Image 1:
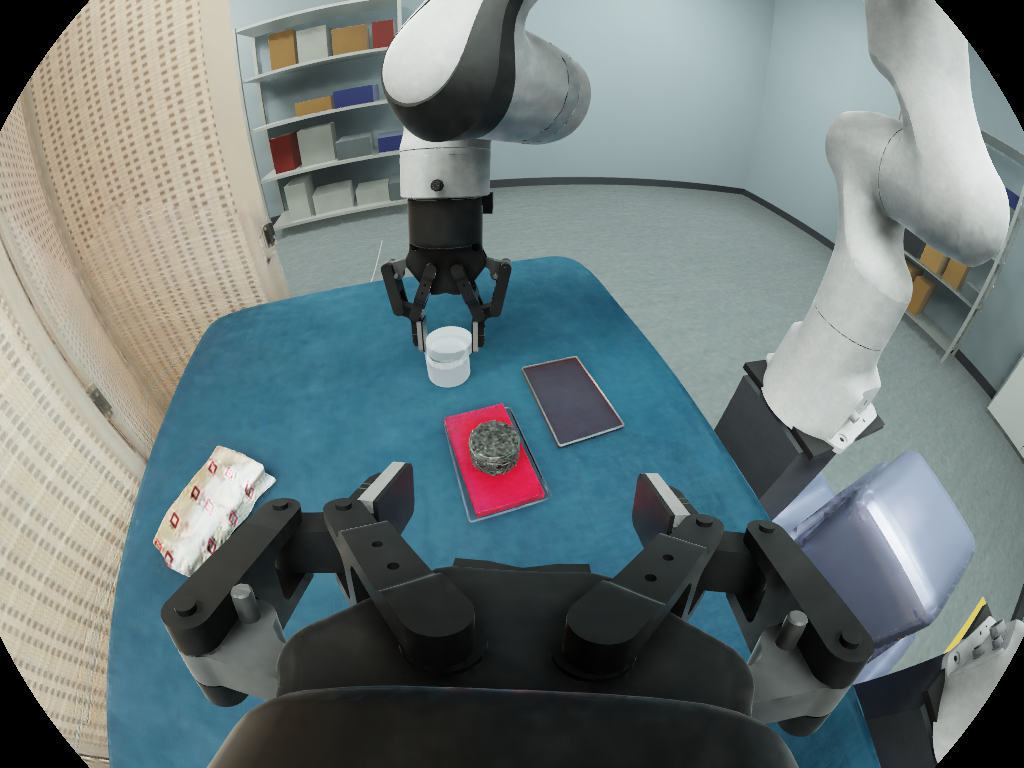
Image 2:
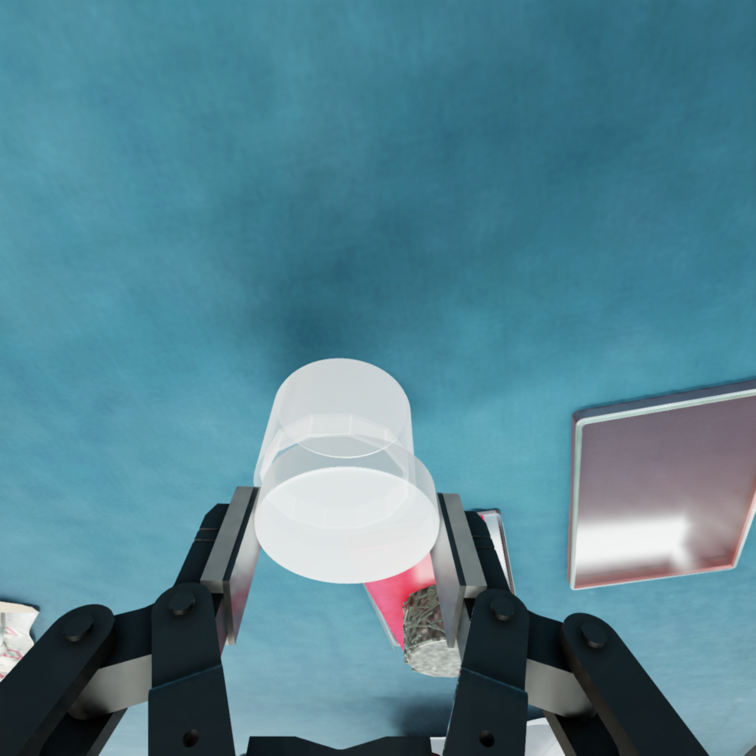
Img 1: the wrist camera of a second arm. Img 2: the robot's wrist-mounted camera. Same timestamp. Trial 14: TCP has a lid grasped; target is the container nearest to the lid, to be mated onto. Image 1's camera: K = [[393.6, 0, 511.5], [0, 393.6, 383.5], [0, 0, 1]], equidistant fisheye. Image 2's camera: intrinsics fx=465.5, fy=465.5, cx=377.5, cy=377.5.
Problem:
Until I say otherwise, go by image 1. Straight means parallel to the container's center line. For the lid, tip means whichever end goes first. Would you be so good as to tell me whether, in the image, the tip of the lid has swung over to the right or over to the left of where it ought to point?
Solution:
It has swung 2° over to the left.

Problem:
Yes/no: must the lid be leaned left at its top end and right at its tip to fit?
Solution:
yes

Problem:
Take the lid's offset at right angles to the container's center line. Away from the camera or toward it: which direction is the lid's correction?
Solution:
Away from the camera.

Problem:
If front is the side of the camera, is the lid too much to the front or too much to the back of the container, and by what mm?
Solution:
Too much to the front, 1 mm.

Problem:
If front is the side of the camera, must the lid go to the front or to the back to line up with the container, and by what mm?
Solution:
To the back, 1 mm.

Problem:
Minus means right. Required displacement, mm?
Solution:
4 mm

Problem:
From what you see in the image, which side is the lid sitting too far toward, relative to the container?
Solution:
The right

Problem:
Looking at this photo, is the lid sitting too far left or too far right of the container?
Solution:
It's sitting too far right.

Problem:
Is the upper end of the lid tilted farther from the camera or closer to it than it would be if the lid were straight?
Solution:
farther

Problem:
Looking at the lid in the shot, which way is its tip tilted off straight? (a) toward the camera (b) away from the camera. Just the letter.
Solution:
a

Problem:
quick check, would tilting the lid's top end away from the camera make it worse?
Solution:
yes
